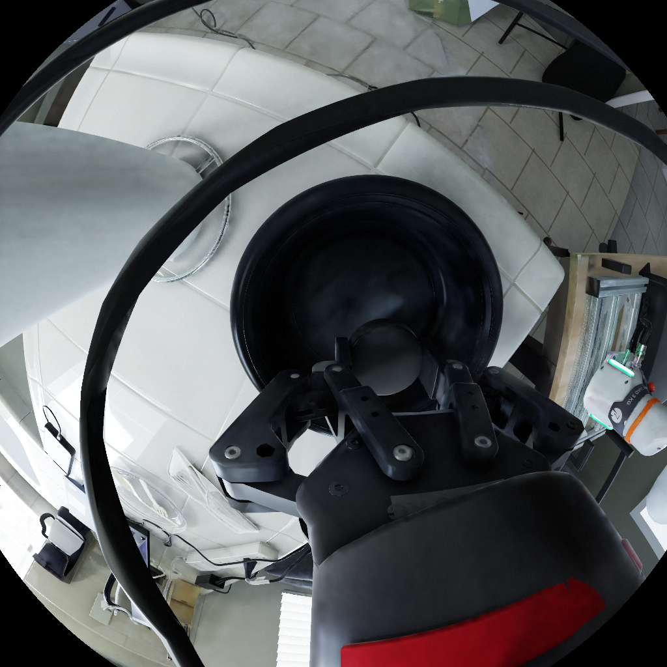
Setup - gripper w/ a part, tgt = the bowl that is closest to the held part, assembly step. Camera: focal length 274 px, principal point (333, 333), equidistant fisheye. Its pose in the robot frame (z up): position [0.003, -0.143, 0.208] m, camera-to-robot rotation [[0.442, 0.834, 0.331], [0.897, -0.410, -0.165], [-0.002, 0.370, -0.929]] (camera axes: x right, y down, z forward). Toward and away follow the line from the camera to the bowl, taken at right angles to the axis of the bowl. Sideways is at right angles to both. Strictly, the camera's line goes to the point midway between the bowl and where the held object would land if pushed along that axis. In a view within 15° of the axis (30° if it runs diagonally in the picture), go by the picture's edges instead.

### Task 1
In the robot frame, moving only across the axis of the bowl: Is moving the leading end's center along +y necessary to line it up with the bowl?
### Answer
yes

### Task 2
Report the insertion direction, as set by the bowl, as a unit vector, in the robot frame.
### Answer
[0.00, 0.00, -1.00]

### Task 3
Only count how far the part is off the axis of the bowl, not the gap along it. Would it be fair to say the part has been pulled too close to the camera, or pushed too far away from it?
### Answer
pushed

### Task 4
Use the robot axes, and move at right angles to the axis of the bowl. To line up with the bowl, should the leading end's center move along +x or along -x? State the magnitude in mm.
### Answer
-x, 15 mm

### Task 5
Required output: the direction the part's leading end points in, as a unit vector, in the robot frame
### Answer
[0.00, 0.00, -1.00]
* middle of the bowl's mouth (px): (375, 329)
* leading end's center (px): (382, 353)
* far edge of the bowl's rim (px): (408, 421)
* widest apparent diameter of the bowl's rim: 244 px
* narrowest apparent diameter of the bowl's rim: 230 px
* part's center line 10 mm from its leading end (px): (385, 360)
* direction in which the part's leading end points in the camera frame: [0.00, -0.37, 0.93]
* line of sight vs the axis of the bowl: 22 degrees
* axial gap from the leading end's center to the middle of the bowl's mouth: 3 mm
